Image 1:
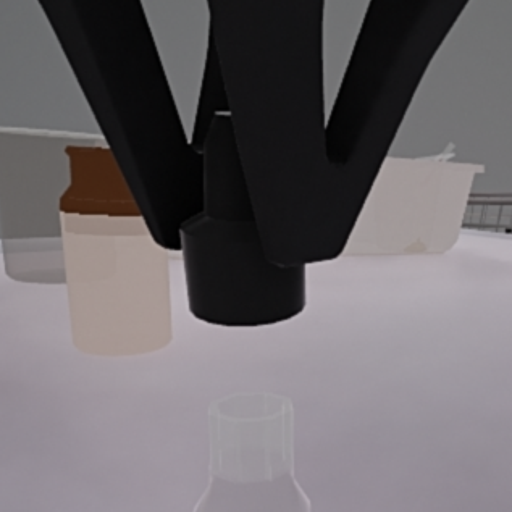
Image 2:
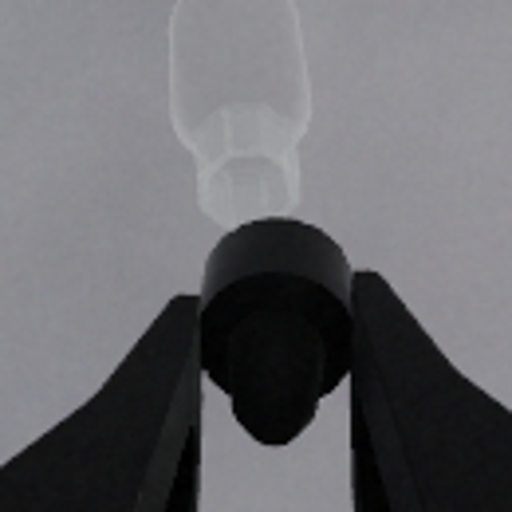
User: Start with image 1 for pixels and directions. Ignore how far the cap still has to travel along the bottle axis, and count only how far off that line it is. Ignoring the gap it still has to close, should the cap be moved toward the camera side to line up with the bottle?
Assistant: Yes
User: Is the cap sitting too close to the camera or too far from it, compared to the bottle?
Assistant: Too far
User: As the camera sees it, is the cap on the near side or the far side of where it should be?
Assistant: the far side
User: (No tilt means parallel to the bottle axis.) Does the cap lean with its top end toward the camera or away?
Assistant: toward
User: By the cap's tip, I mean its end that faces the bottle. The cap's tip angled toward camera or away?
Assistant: away
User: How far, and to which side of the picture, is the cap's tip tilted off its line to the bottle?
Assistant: 3° to the right
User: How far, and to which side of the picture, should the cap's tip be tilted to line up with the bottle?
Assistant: 3° to the left
